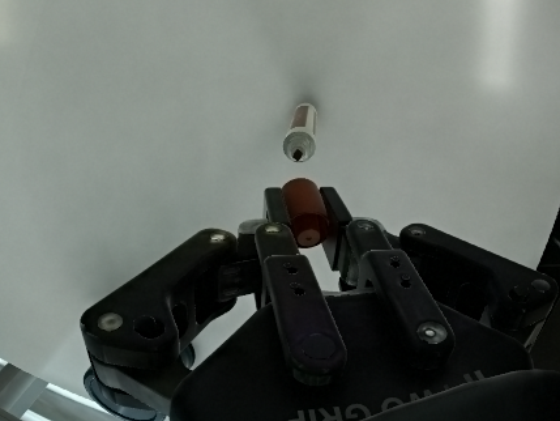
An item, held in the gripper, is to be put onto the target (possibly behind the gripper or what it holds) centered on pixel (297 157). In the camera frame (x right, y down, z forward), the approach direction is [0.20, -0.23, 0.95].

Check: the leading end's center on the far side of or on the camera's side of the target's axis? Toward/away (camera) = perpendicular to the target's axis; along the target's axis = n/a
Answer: far side

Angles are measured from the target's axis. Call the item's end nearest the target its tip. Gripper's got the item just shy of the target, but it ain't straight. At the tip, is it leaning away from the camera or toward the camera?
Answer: Toward

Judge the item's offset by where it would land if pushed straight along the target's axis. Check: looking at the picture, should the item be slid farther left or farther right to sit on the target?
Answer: Farther left

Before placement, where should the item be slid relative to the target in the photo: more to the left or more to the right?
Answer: It should be slid more to the left.

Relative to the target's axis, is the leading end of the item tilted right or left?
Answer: left

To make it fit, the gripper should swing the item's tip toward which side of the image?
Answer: Right
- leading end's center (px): (299, 194)
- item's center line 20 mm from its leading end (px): (305, 221)
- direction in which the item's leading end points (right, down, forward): [0.00, -0.41, 0.91]
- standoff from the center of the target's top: 2.16 cm
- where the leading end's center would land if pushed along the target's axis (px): (301, 177)
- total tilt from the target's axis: 16°
